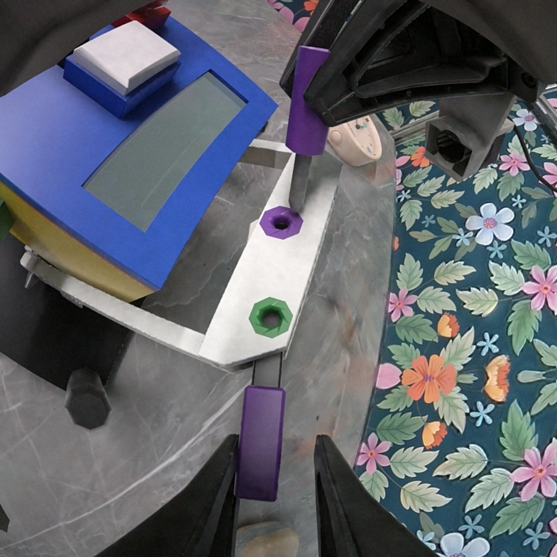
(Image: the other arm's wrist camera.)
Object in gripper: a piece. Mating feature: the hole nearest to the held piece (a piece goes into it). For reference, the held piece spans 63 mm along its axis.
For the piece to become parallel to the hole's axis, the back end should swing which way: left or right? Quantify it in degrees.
6 deg left
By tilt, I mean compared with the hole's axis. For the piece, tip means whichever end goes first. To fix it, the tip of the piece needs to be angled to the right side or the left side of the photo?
It needs to be angled to the right side.
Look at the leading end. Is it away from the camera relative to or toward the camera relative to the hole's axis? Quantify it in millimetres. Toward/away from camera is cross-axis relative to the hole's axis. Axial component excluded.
2.4 mm away
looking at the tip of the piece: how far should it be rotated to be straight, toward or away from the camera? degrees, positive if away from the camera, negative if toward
+11°
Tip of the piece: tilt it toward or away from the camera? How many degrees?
Away, 11°
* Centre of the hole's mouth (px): [281, 221]
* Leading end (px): [294, 211]
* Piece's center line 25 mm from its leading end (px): [303, 155]
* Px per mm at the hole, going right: 2.4
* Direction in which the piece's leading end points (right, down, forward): [-0.10, 0.62, 0.77]
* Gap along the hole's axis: 4.1 mm
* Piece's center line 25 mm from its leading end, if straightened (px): [296, 162]
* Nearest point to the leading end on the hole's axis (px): [281, 215]
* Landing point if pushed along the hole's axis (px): [293, 217]
